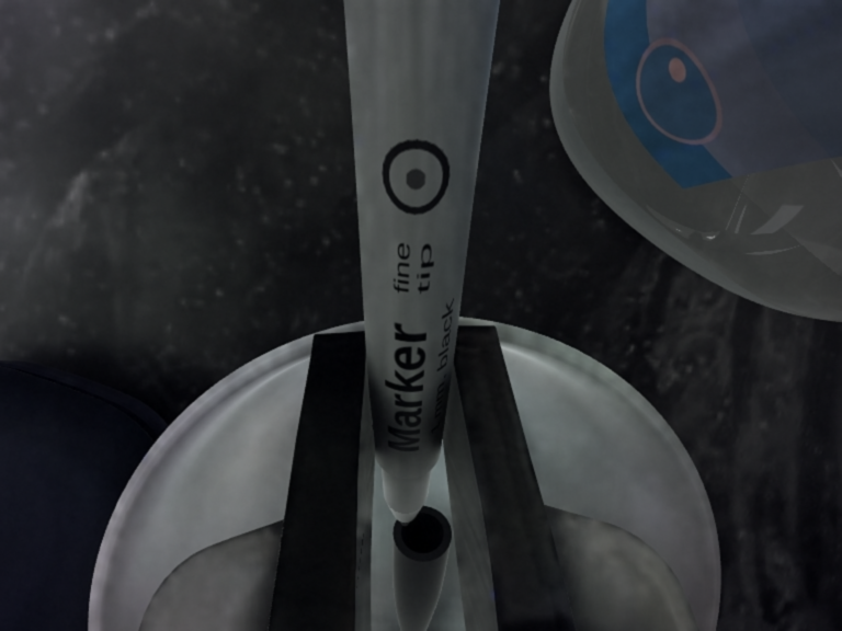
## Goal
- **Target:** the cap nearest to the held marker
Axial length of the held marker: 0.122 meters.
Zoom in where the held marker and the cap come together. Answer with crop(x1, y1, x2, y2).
crop(300, 410, 470, 580)
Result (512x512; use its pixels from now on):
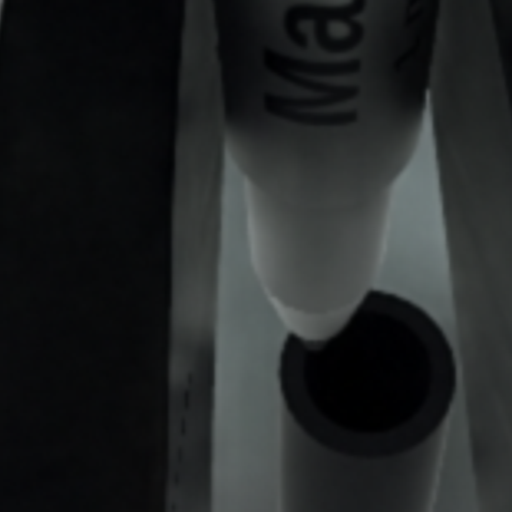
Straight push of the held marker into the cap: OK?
Not yet. Tilt the held marker's back end 12° farther from the camera, pivoting on its leading end. Move the held marker 4.0 mm right. Then push it straight in.
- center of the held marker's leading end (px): (314, 341)
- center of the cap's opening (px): (367, 370)
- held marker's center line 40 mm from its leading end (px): (323, 64)
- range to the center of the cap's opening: 11.8 cm
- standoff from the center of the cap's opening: 3.8 mm
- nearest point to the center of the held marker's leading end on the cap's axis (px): (370, 341)
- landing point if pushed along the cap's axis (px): (312, 370)
